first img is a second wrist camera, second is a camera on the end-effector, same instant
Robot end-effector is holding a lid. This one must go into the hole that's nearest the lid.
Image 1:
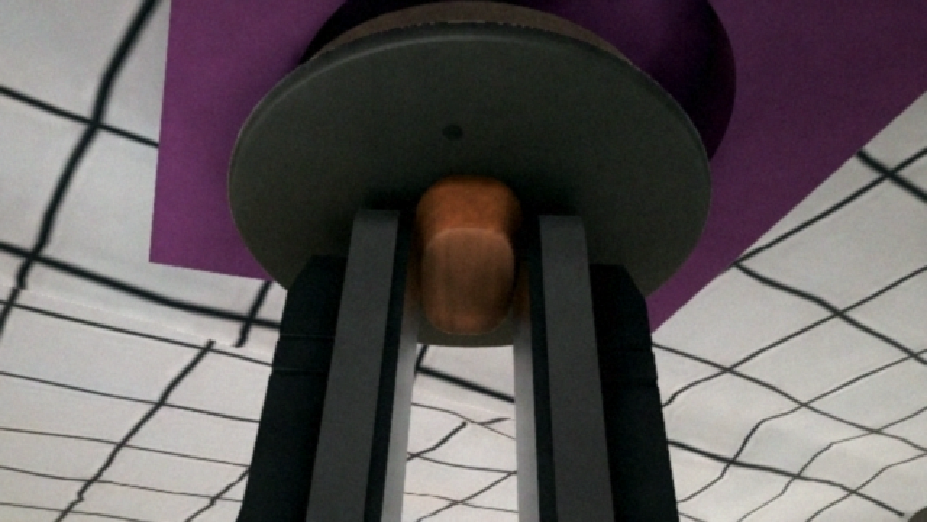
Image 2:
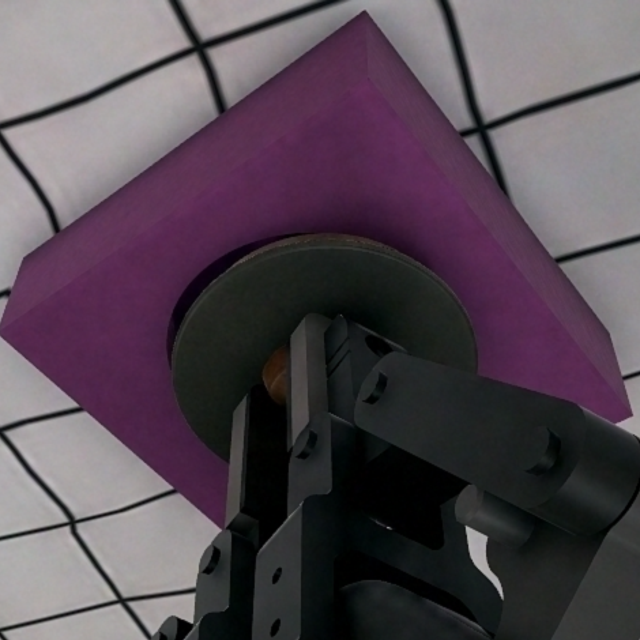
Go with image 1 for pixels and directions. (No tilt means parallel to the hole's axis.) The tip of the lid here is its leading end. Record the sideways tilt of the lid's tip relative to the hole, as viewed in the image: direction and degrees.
Right, 5°

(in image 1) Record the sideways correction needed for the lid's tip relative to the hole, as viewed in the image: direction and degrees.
Left, 5°

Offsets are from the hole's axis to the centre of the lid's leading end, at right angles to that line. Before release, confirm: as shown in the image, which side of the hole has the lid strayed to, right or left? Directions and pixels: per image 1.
Left

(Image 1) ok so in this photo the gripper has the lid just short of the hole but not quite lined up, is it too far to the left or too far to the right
too far to the left
